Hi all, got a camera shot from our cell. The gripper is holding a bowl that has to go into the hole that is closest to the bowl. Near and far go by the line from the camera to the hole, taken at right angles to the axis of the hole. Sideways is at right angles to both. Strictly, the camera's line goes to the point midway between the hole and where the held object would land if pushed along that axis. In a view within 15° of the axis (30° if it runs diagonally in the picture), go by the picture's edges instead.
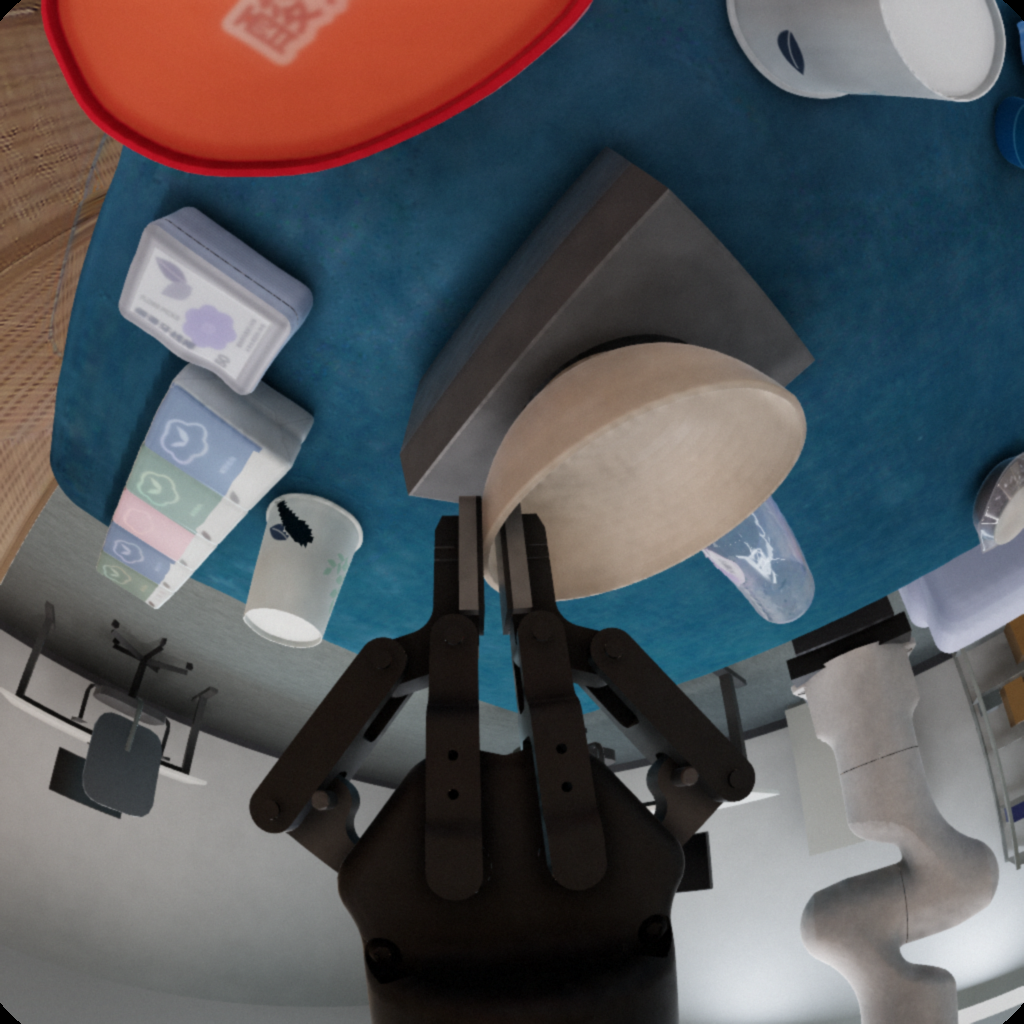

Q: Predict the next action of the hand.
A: Move the bowl 4 mm right and 14 mm away from the camera. Then push it straight in.
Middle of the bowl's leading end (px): (598, 404)
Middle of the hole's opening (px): (617, 415)
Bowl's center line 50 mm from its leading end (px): (657, 509)
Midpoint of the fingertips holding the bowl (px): (489, 530)
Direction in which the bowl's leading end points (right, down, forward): [-0.30, -0.81, 0.50]
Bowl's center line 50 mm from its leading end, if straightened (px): (655, 510)
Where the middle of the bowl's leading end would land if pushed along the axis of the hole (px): (597, 402)
